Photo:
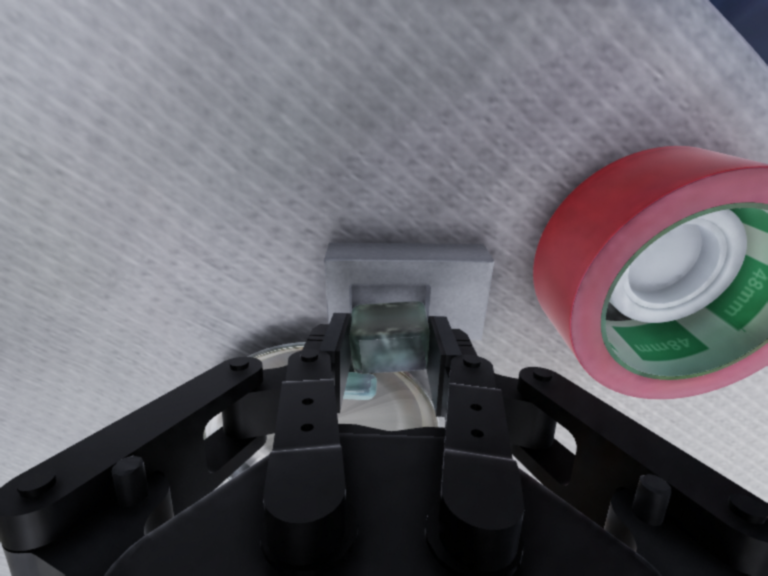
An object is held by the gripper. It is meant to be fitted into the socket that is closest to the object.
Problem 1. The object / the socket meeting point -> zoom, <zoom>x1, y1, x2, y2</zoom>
<zoom>310, 270, 450, 410</zoom>
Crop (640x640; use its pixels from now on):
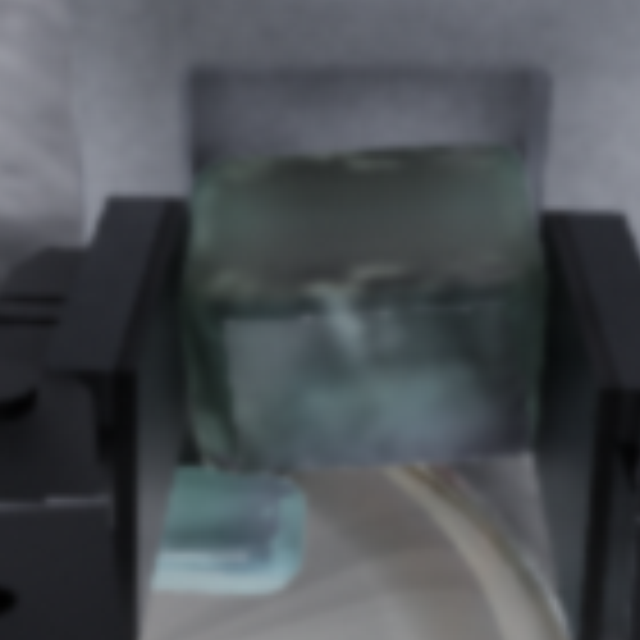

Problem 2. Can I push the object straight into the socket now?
Not yet. Turn the object 4.9 degrees clockwise, as seen from its tail end. Then guide it straight in.

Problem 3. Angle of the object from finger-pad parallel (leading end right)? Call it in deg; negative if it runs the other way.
-1.3

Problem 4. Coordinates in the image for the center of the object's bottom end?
(362, 225)

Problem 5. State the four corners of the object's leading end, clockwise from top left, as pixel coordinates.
(203, 152), (510, 133), (515, 295), (222, 313)

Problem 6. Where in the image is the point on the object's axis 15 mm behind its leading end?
(365, 317)

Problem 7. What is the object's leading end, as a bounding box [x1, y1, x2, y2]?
[203, 133, 515, 313]

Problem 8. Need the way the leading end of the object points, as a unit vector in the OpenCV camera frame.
[0.00, -0.47, 0.88]

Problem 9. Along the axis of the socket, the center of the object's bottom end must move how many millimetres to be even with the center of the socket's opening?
10.3 mm

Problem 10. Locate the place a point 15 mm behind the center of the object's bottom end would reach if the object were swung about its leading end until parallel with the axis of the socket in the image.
(366, 317)

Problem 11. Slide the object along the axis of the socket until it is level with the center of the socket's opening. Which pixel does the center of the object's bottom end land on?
(360, 170)
